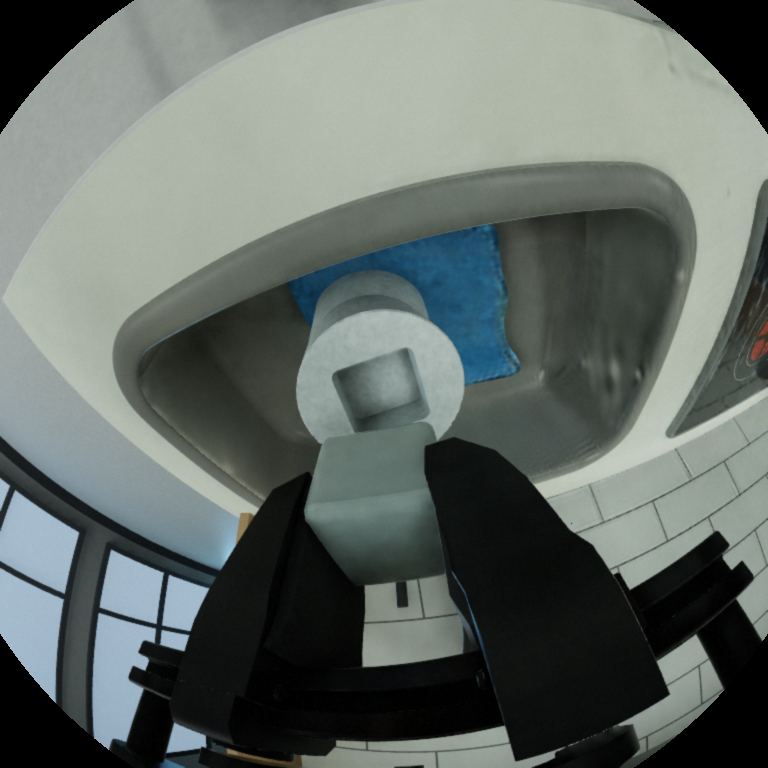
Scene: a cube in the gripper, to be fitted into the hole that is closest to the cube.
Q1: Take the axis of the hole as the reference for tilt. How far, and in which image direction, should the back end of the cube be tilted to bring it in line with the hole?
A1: 6° to the right

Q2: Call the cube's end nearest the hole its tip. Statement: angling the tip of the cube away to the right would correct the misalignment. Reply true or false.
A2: false

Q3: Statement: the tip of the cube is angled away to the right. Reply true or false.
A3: true

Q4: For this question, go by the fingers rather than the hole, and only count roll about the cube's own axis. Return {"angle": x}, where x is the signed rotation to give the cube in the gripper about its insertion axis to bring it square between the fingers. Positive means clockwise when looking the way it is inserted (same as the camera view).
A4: {"angle": -8}

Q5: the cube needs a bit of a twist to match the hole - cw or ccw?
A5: ccw

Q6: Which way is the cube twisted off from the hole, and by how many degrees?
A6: Clockwise, 6°

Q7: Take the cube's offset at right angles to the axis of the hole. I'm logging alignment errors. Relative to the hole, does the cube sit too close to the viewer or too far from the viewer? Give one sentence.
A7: It sits too far from the viewer.

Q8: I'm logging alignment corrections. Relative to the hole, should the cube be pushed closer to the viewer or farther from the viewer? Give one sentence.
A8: It should be pushed closer to the viewer.

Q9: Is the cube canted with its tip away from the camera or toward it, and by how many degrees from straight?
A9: Tip away from the camera, 2°

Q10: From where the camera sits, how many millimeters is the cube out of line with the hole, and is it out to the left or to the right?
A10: 4 mm, to the left

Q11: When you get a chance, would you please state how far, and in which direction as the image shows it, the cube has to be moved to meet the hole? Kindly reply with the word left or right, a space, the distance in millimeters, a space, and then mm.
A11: right 4 mm
